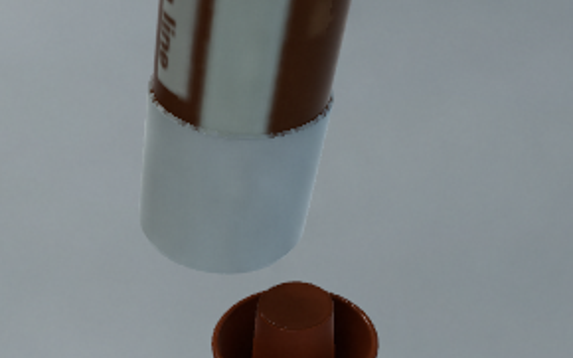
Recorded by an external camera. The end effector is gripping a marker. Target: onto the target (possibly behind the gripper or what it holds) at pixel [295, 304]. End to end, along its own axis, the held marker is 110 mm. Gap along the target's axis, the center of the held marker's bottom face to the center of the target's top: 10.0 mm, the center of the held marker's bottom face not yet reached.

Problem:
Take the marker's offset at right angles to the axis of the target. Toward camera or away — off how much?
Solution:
2.0 mm away from the camera.

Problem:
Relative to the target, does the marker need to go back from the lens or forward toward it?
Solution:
Forward toward the lens, 2.0 mm.

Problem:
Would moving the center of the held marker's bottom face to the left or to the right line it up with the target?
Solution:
Right

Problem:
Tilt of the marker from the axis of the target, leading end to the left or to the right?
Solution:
Left

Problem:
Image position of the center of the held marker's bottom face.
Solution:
(219, 225)

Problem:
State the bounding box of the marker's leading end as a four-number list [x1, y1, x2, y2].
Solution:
[137, 178, 302, 278]

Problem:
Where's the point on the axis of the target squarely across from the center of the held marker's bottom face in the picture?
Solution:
(297, 234)

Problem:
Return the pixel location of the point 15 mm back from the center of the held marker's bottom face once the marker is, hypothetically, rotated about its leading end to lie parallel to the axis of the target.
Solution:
(215, 104)

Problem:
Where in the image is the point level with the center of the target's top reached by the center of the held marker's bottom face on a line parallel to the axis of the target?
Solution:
(221, 293)
